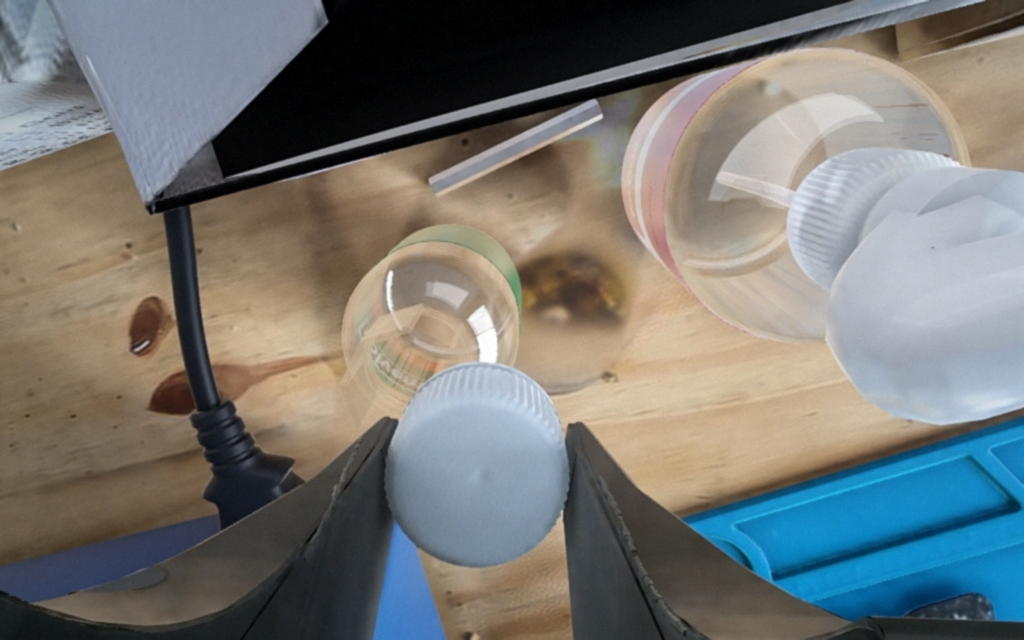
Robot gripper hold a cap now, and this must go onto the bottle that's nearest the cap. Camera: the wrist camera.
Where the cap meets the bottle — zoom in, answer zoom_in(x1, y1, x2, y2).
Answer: zoom_in(250, 170, 720, 640)
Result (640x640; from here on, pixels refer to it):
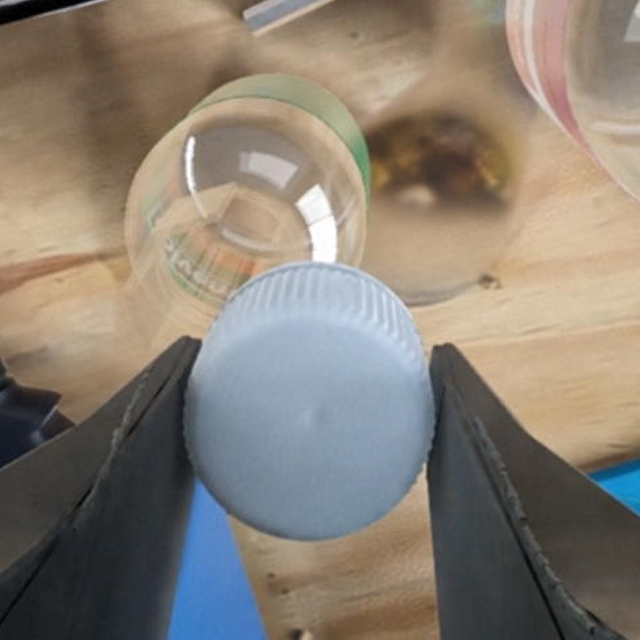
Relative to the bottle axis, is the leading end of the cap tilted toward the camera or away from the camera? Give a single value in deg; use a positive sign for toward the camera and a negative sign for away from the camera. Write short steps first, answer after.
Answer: If it were straight, the cap would be seen about 23° from end-on
It's seen about 18° from end-on
Its tail end leans 23 - 18 = 5° toward the camera, so its leading end points away from the camera
Answer: -5
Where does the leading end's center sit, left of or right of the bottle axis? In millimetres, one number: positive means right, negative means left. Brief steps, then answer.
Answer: Leading end at [314, 368], bottle at [210, 299]
Gap along the axis ≈ 6.8 mm
Pushed straight on, it lands at [316, 350]
Its miss has a component of 115.6 px right
Scale that way ≈ 6.74 px/mm
Offset = 115.6 / 6.74 = 17.2 mm
Answer: 17.2
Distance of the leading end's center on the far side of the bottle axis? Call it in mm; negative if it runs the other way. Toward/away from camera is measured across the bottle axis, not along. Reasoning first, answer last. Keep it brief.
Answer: Leading end at [314, 368], bottle at [210, 299]
Gap along the axis ≈ 6.8 mm
Pushed straight on, it lands at [316, 350]
Its miss has a component of 21.2 px away from the camera
Scale that way ≈ 6.32 px/mm
Offset = 21.2 / 6.32 = 3.4 mm
Answer: 3.4
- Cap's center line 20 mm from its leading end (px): [309, 418]
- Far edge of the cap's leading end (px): [284, 469]
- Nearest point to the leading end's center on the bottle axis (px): [203, 315]
